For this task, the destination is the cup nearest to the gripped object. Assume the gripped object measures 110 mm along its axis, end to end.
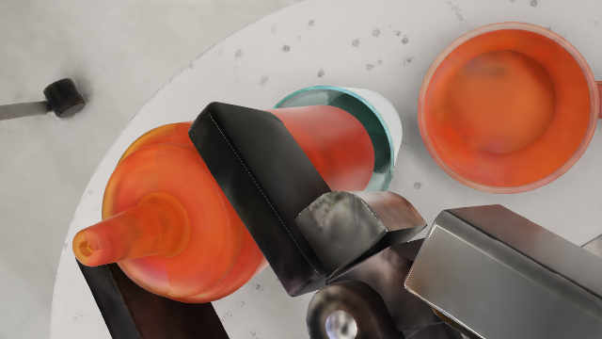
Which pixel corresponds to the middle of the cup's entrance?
(321,158)
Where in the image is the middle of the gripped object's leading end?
(323,157)
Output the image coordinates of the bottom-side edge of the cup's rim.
(321,226)
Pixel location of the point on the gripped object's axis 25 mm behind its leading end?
(301,172)
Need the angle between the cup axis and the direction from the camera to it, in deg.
17
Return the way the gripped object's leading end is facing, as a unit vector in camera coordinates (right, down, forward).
[0.29, -0.19, 0.94]
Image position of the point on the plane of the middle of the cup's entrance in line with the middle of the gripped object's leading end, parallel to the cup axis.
(325,155)
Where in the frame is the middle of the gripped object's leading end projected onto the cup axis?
(319,160)
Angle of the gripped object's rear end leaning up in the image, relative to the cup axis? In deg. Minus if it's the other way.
-1
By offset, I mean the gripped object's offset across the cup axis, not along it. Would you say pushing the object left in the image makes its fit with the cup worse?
No
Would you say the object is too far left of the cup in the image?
No
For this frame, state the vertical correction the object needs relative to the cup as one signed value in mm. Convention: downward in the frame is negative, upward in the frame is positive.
-1 mm
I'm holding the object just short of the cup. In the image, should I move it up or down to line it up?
down
